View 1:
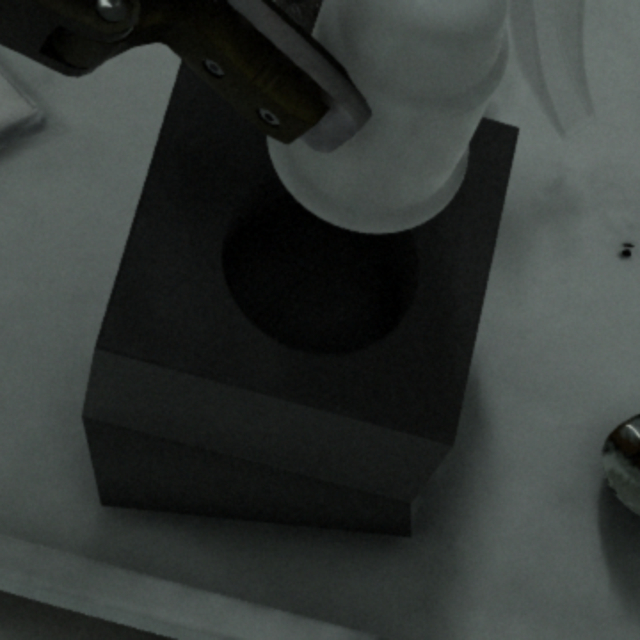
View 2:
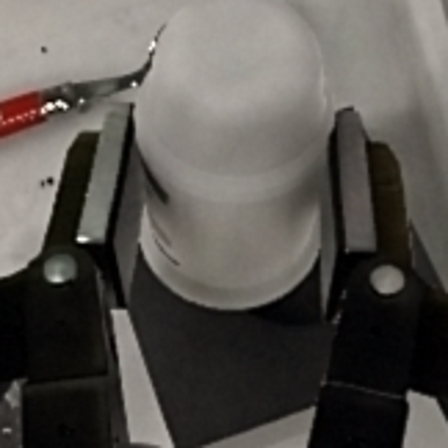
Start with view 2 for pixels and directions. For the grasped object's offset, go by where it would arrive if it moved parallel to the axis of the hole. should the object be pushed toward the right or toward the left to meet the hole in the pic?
toward the right
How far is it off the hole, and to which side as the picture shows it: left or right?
18 mm to the left
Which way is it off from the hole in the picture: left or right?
Left
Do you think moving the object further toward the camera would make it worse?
Yes
